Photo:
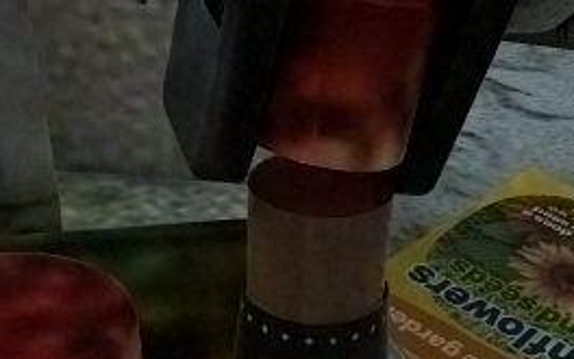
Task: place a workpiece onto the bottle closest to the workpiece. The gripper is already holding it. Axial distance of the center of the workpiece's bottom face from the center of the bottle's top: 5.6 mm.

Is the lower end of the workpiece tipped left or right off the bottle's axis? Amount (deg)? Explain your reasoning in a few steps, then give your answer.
Lower end at (317,134)
10 mm back along its center line: (331,63)
If it were straight, that would be at (320,63)
The difference has a component of 11.4 px right
At about 7.37 px/mm, that's 11.4 / 7.37 = 1.5 mm
Its back end leans asin(1.5 / 10) = 9° that way, so its lower end points left
So: 9° left
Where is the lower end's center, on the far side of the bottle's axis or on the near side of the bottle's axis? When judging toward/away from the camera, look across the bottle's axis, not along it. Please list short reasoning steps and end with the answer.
Lower end at (317,134), bottle at (321,181)
Gap along the axis ≈ 5.6 mm
Pushed straight on, it lands at (315,171)
Its miss has a component of 9.6 px to the far side
Scale that way ≈ 3.1 px/mm
Offset = 9.6 / 3.1 = 3.1 mm
So: far side
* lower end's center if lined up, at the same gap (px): (323,144)
